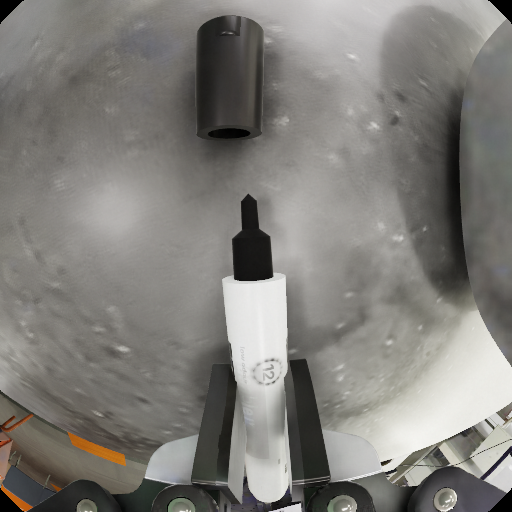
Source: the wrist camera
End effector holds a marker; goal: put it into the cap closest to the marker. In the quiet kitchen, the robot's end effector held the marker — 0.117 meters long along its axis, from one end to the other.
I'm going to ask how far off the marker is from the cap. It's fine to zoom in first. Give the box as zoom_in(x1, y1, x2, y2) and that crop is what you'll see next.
zoom_in(170, 90, 410, 330)
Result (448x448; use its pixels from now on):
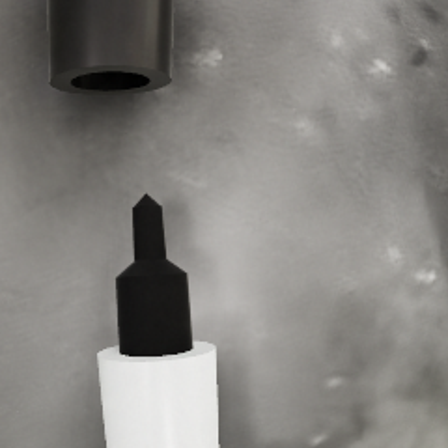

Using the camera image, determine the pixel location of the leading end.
(146, 192)

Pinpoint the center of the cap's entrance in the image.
(110, 81)

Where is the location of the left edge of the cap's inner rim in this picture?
(70, 83)

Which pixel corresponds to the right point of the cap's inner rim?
(151, 81)

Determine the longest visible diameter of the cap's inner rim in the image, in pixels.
80 px

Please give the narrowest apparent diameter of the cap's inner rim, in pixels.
19 px

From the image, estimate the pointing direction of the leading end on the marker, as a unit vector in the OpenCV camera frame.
[-0.06, -0.99, -0.08]

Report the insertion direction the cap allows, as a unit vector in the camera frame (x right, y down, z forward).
[-0.01, -0.97, -0.26]

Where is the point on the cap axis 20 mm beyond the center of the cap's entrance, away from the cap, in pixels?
(112, 229)

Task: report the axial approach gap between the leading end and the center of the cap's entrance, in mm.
15.2 mm

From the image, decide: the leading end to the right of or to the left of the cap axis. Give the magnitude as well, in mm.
right, 4.6 mm

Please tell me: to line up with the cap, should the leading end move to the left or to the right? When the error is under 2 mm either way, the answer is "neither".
left

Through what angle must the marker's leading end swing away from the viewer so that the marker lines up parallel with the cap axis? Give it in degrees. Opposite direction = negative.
-11

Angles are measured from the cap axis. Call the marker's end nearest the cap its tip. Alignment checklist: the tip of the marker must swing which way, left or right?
right

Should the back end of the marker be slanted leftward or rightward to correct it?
It should be slanted leftward.

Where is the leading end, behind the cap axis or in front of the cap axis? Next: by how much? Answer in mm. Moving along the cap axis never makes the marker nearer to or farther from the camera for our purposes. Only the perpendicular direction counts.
behind, 0.4 mm
